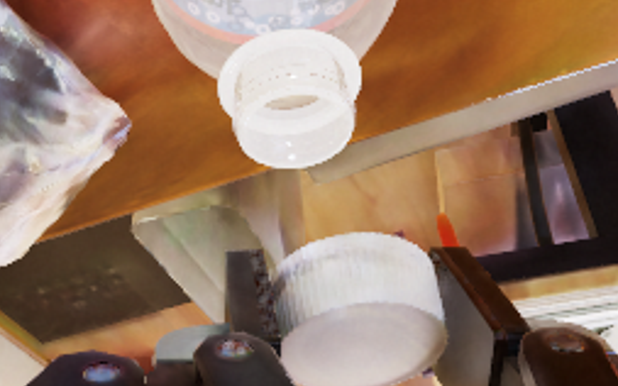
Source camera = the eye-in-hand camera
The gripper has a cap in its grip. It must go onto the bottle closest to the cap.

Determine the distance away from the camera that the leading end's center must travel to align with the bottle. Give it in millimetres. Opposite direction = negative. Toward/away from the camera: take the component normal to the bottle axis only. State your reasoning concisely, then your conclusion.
Leading end at (349, 283), bottle at (295, 131)
Gap along the axis ≈ 43.4 mm
Pushed straight on, it lands at (323, 110)
Its miss has a component of 16.8 px towards the camera
Scale that way ≈ 3.19 px/mm
Offset = 16.8 / 3.19 = 5.3 mm
Final answer: 5.3
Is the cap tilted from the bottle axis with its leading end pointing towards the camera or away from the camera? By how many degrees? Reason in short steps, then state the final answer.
If it were straight, the cap would be seen about 58° from end-on
It's seen about 54° from end-on
Its back end leans 58 - 54 = 4° towards the camera, so its leading end points away from the camera
Final answer: Away, 4 deg
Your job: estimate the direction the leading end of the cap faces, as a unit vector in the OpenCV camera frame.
[-0.05, -0.77, 0.64]
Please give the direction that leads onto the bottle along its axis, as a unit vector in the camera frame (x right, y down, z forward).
[-0.04, -0.81, 0.58]
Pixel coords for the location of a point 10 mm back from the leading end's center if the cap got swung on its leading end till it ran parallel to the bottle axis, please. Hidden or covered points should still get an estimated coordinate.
(356, 331)
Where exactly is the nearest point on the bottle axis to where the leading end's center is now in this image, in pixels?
(316, 303)
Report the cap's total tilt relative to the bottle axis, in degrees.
4 deg
